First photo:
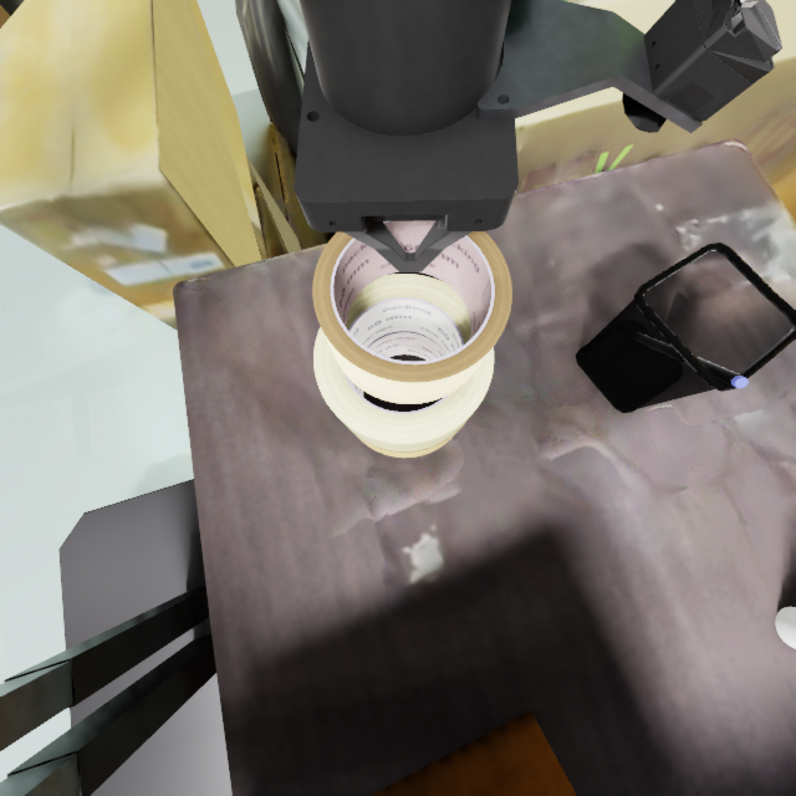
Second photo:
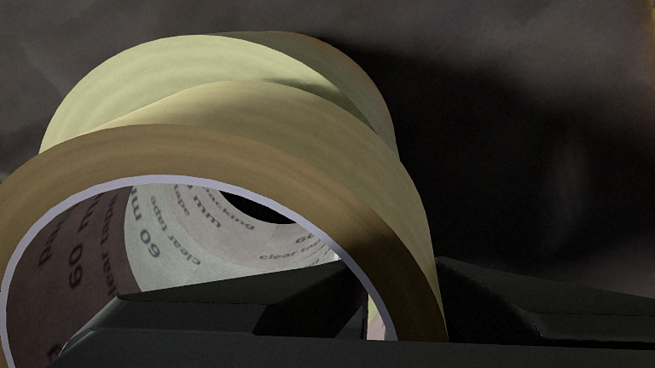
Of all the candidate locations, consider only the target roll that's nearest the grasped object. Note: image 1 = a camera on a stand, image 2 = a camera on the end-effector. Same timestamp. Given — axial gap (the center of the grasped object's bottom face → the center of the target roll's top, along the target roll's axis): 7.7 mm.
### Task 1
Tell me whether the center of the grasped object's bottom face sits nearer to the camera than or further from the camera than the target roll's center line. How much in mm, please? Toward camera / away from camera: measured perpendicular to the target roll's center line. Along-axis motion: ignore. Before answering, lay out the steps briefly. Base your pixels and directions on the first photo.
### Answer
The first photo: leading end at (408, 327), target roll at (403, 353)
The second photo: leading end at (255, 254), target roll at (214, 233)
Let g be the gap along the axis, d the offset away from the first photo's camera, and s the offset to the right in the first photo
s ≈ 3.6 mm
In the first photo it looks 15.6 mm out along the axis: 0.36 g + 0.93 d - 0.02 s = 15.6
In the second photo it looks -2.2 mm out along the axis: 0.5 g - 0.6 d + 0.62 s = -2.2
Solving: g = 7.8 mm, d = 13.8 mm
Answer: Further, 13.8 mm
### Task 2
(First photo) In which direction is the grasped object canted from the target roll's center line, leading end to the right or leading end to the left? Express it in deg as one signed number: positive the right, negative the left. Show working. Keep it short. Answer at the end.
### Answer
Leading end at (408, 327)
30 mm back along its center line: (411, 302)
If it were straight, that would be at (408, 302)
The difference has a component of 2.4 px to the right
At about 1.91 px/mm, that's 2.4 / 1.91 = 1.3 mm
Its tail end leans asin(1.3 / 30) = 2° that way, so its leading end points to the left
Answer: -2
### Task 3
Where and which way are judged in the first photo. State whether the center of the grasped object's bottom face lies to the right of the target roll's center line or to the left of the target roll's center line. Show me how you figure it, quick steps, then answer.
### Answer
Leading end at (408, 327), target roll at (403, 353)
Gap along the axis ≈ 7.7 mm
Pushed straight on, it lands at (408, 332)
Its miss has a component of 5.7 px to the right
Scale that way ≈ 1.6 px/mm
Offset = 5.7 / 1.6 = 3.6 mm
Answer: Right
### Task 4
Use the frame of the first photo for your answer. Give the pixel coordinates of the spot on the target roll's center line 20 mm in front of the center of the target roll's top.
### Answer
(402, 340)
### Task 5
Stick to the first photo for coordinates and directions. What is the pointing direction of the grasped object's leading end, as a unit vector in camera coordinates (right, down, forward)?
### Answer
[-0.01, 0.23, 0.97]
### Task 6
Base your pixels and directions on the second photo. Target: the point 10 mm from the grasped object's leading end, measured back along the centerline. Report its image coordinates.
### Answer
(245, 273)
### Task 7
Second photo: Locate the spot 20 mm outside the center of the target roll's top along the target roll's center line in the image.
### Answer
(188, 264)
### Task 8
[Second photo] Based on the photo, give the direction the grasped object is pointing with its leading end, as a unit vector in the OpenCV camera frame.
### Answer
[0.12, -0.35, 0.93]
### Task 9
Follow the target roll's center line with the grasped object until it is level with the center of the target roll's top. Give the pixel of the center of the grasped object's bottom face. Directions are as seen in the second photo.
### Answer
(261, 242)
